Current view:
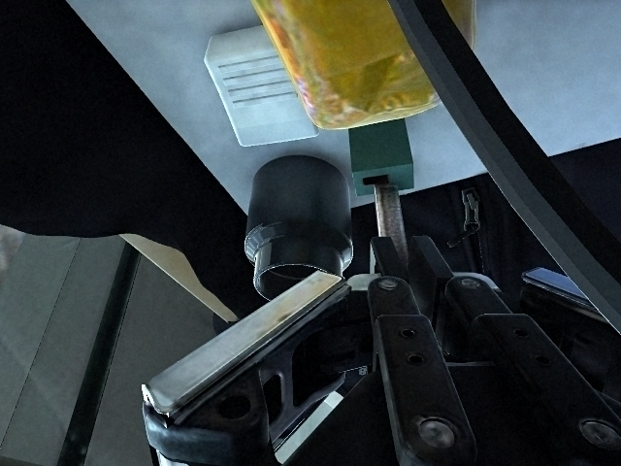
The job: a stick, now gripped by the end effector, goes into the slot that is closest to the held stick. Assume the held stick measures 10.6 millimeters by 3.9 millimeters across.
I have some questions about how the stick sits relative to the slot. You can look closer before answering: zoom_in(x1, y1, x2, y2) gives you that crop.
zoom_in(330, 150, 430, 250)
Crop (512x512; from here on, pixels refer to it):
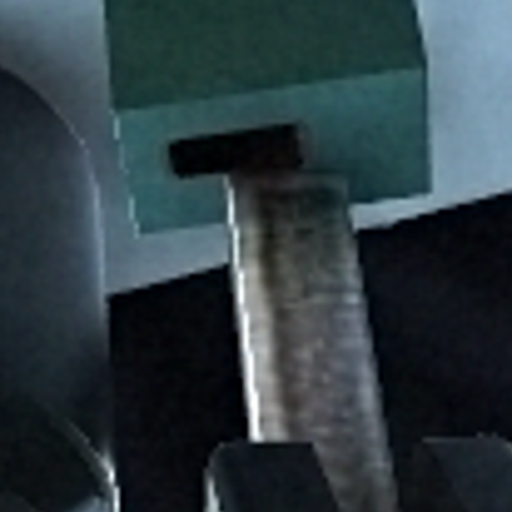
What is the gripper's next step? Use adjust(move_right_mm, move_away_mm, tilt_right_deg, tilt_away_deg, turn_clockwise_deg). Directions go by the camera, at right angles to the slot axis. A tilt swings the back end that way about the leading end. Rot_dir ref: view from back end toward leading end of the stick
adjust(-3.6, -4.1, 0, -1, -11)
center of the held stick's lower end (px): [281, 178]
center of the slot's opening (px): [236, 151]
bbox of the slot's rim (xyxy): [166, 122, 305, 179]
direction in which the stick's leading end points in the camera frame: [0.00, -0.80, 0.60]
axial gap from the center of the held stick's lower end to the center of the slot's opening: 0.1 mm
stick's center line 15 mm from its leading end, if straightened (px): [299, 309]
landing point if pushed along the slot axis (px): [281, 177]
